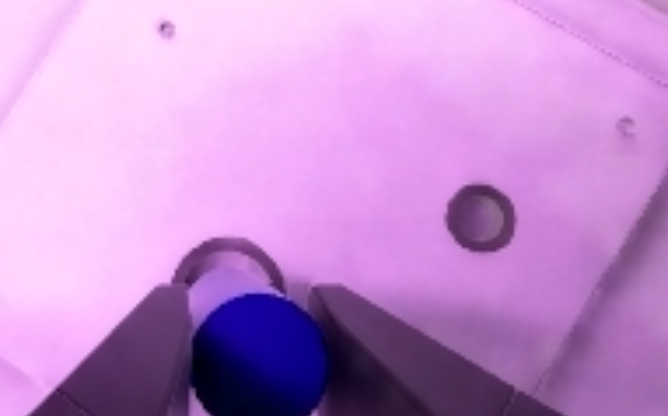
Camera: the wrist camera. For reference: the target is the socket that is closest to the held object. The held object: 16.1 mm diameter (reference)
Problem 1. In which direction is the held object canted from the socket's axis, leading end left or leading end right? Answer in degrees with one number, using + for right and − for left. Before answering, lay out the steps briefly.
Leading end at (229, 313)
30 mm back along its center line: (245, 339)
If it were straight, that would be at (226, 340)
The difference has a component of 18.9 px right
At about 7.36 px/mm, that's 18.9 / 7.36 = 2.6 mm
Its rear end leans asin(2.6 / 30) = 5° that way, so its leading end points left
Answer: -5
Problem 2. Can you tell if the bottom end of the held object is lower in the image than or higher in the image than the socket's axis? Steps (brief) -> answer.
Leading end at (229, 313), socket at (227, 296)
Gap along the axis ≈ 13.1 mm
Pushed straight in, it lands at (230, 305)
Its miss has a component of 8.5 px down in the image
Scale that way ≈ 5.42 px/mm
Offset = 8.5 / 5.42 = 1.6 mm
Answer: Lower
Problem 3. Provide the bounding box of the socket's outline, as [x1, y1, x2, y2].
[182, 250, 273, 343]
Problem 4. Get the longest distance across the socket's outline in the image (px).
93 px
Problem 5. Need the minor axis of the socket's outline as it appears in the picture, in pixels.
89 px
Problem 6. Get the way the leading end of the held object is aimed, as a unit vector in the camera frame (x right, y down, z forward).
[-0.01, 0.11, 0.99]
